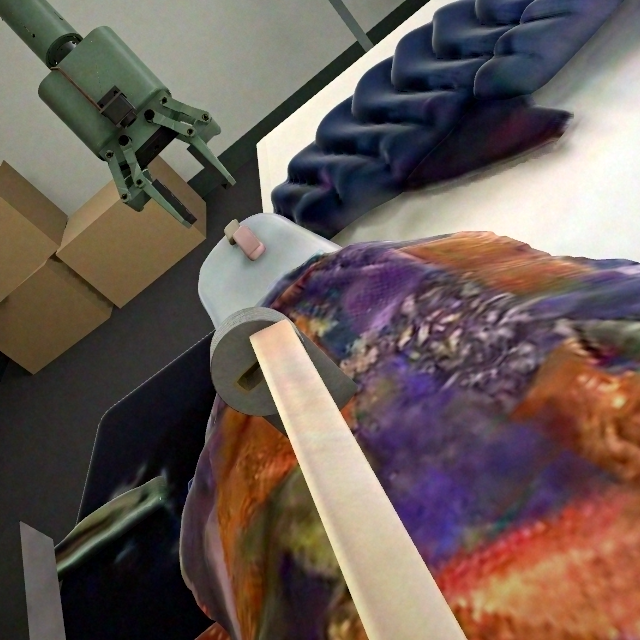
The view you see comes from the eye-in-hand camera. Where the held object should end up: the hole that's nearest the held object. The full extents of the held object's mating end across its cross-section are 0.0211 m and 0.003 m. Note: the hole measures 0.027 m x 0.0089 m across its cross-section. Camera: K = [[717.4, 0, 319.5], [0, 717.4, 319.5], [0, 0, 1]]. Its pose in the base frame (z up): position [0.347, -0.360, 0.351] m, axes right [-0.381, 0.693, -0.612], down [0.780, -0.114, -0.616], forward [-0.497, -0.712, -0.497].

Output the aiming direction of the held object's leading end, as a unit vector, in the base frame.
[-0.64, -0.77, -0.08]
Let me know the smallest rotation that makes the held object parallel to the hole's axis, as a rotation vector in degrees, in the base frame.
[8, -7, 3]
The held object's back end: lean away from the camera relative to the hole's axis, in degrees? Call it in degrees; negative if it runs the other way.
10
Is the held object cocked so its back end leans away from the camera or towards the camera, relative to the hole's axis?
away
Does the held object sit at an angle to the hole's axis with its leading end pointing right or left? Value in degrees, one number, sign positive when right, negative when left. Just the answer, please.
-2
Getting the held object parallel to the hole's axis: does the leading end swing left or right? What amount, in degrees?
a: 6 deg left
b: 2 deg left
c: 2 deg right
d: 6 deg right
c
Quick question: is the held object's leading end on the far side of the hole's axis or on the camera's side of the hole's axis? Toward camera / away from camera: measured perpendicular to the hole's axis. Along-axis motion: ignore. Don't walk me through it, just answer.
camera's side
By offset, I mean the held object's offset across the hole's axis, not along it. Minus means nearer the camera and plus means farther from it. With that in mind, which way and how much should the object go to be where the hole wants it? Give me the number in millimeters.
+18.6 mm
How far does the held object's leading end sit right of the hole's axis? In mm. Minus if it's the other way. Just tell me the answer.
9.7
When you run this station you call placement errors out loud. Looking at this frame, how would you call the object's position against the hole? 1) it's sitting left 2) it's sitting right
2
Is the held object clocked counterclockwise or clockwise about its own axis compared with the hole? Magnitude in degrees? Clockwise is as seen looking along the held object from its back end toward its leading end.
20 deg clockwise
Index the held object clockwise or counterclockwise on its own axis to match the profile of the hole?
counterclockwise
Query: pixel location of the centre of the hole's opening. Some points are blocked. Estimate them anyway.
(261, 368)
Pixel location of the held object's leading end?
(268, 328)
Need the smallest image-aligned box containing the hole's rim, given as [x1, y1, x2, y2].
[237, 346, 285, 391]
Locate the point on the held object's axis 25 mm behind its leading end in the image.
(278, 348)
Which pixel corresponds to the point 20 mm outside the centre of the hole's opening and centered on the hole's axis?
(264, 380)
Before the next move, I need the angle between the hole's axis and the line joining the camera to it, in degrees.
16
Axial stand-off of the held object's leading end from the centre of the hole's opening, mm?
1.0 mm
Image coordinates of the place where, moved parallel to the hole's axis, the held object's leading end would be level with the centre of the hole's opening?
(268, 328)
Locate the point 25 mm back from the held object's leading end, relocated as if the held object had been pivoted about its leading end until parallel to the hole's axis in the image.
(273, 340)
